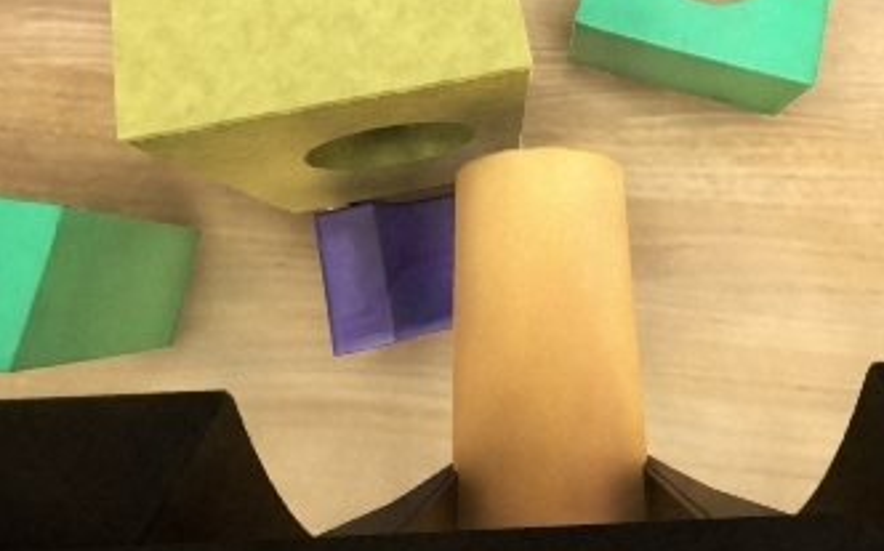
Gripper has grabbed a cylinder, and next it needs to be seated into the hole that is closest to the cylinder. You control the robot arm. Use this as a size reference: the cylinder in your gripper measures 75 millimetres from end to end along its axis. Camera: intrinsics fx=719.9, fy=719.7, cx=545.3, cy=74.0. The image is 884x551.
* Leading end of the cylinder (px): [538, 172]
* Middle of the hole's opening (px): [392, 147]
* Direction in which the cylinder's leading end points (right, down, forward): [-0.03, -0.91, 0.41]
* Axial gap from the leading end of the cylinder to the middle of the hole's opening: 14 mm
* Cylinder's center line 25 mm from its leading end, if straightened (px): [561, 282]
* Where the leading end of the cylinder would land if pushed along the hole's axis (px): [526, 113]
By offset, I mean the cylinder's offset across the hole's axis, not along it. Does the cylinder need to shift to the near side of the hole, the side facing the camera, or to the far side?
far
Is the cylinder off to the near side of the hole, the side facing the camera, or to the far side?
near
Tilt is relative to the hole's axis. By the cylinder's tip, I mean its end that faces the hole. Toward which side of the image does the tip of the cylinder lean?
Right
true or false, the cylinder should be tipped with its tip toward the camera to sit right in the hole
true
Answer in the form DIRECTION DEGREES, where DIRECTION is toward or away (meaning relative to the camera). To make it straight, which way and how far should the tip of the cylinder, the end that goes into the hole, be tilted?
toward 7
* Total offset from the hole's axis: 34 mm
